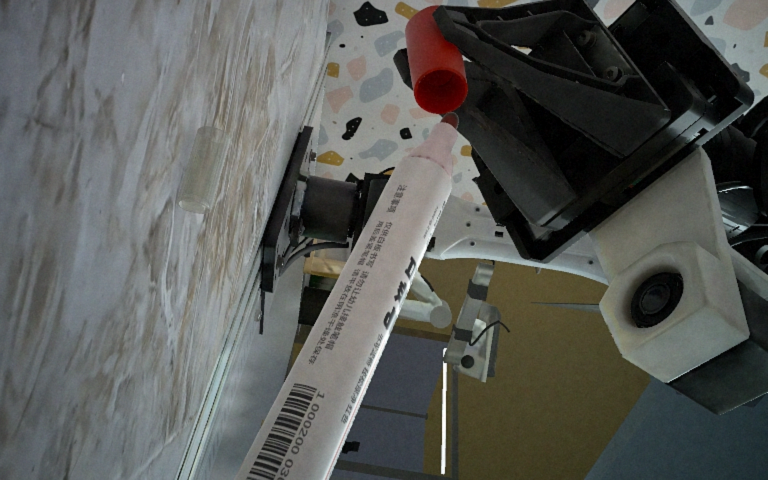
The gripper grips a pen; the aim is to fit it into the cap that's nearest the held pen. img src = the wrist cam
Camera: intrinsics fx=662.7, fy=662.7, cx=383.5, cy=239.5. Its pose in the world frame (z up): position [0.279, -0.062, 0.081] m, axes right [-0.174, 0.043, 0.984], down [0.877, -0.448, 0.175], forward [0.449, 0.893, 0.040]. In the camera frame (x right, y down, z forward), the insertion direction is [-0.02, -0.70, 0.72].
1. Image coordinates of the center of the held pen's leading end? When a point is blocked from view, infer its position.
(453, 114)
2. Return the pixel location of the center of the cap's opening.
(440, 91)
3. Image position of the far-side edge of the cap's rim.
(443, 111)
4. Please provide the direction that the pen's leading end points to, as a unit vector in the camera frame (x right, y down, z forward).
[0.35, -0.74, 0.57]
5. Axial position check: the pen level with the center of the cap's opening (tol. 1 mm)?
No
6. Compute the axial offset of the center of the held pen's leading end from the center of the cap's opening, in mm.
9.5 mm
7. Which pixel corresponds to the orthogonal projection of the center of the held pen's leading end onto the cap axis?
(443, 109)
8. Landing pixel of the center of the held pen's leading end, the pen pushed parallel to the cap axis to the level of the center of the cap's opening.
(450, 96)
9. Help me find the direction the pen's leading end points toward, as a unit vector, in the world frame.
[-0.45, 0.86, 0.24]
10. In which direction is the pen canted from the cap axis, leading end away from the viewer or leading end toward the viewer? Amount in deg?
Toward, 3.5 deg
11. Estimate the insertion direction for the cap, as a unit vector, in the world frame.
[-0.28, 0.95, -0.11]
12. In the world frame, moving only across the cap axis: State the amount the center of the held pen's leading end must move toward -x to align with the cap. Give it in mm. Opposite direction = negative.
0.9
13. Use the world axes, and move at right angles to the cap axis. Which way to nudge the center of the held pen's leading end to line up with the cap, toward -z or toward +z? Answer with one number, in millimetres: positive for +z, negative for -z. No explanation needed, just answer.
-3.1
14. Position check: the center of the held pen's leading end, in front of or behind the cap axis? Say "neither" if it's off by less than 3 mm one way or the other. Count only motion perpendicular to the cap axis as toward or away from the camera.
neither
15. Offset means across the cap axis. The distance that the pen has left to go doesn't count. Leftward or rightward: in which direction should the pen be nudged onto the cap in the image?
Leftward
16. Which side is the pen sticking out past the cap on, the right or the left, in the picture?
right
